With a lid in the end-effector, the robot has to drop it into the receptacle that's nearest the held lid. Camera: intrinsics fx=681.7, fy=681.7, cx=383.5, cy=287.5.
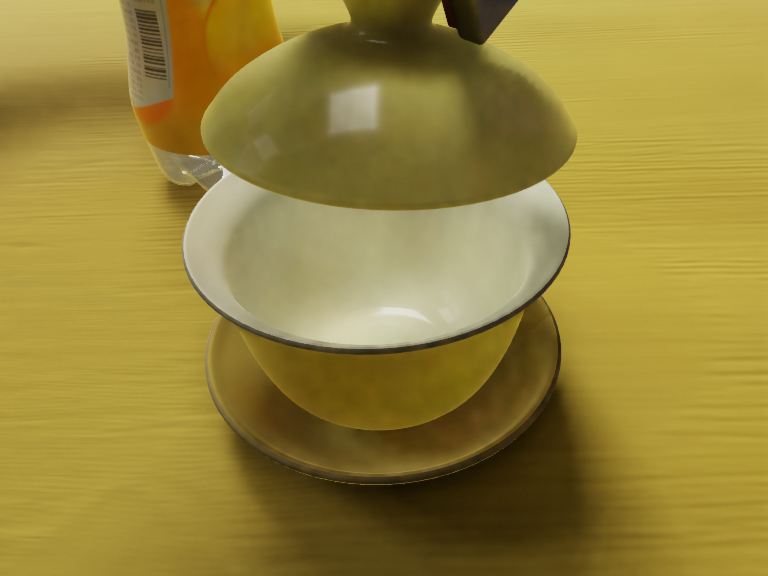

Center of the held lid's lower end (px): (389, 121)
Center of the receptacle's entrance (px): (375, 216)
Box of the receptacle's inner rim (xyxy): [192, 131, 562, 344]
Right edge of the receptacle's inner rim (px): (558, 207)
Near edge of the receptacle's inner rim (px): (379, 345)
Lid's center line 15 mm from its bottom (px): (390, 47)
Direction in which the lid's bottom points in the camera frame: [-0.02, 0.81, 0.59]
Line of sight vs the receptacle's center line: 56 degrees
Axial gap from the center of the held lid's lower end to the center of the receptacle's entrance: 27.2 mm
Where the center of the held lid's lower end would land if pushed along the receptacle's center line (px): (393, 231)
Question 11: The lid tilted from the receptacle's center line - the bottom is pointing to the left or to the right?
Left
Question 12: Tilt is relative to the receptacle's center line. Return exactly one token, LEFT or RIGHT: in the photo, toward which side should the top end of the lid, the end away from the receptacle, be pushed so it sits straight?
LEFT
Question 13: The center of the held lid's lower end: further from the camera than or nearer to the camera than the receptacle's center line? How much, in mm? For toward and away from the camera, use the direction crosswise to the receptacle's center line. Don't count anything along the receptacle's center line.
6.5 mm nearer
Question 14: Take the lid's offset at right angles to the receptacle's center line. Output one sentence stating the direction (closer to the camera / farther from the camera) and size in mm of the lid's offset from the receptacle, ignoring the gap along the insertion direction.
The lid is 6.5 mm closer to the camera.
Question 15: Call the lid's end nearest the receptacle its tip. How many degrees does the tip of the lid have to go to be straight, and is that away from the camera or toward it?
4°, away from the camera
